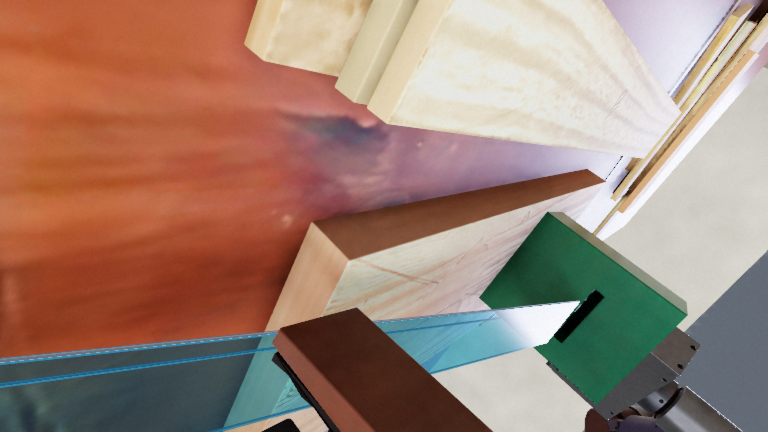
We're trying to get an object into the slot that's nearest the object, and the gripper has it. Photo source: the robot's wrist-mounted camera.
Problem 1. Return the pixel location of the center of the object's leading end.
(562, 322)
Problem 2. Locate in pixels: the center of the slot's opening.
(577, 316)
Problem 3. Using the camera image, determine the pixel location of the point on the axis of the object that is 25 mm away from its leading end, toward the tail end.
(547, 325)
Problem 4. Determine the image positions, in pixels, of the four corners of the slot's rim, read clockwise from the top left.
(594, 288), (604, 296), (561, 343), (552, 335)
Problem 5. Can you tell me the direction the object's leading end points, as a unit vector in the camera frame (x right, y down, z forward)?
[0.65, 0.11, 0.75]
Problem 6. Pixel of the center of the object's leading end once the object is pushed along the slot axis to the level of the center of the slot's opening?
(563, 321)
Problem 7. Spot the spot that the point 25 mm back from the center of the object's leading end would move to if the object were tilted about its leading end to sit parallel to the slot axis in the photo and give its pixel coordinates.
(553, 330)
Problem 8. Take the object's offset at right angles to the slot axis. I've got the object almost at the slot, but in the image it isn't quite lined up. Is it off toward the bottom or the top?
bottom
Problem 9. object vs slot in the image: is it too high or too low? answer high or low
low
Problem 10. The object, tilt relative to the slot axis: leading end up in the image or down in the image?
down
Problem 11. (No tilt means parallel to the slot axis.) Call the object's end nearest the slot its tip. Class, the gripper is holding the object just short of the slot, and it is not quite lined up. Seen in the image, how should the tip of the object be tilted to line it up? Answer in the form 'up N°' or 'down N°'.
up 6°
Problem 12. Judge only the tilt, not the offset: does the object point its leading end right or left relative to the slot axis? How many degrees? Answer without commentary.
8° right
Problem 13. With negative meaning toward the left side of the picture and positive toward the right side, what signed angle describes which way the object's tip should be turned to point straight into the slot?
-8°
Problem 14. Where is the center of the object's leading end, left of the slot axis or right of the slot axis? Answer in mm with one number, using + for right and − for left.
-8
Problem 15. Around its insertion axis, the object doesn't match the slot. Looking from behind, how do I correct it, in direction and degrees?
Clockwise by 3°
